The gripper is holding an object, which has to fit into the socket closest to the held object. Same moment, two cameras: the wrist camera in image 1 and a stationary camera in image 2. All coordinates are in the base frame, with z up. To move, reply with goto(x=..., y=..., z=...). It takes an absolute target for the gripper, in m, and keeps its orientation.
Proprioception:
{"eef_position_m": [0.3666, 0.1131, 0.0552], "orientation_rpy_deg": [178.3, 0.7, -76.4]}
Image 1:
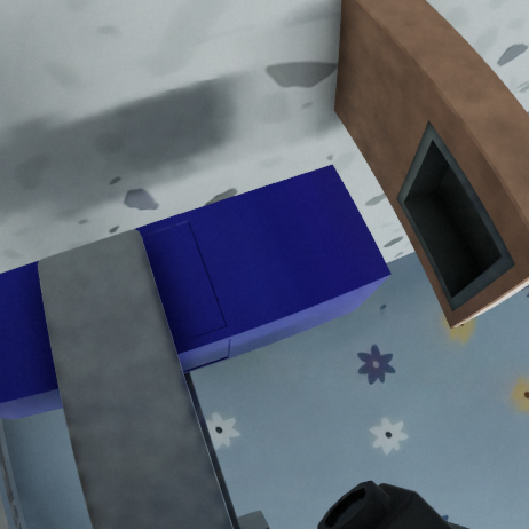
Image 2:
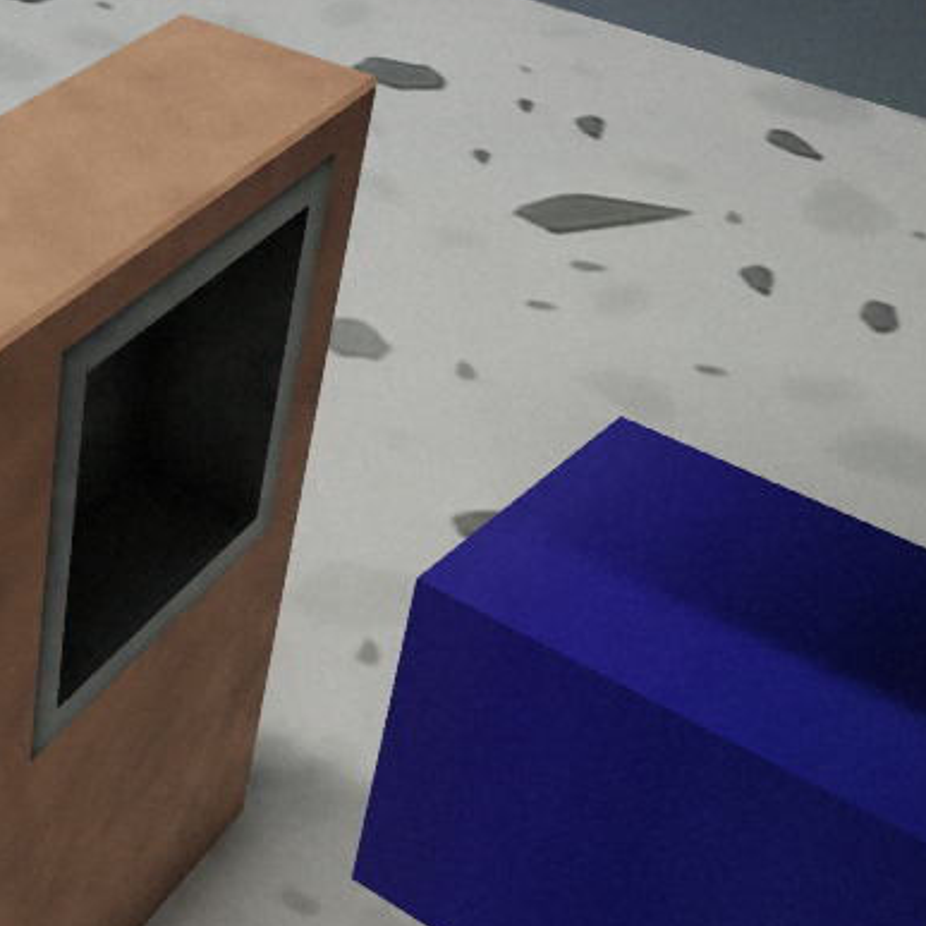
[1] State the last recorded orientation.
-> [178.3, 0.7, -76.4]

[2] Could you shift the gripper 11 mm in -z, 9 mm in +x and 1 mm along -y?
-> goto(x=0.3756, y=0.1121, z=0.0442)
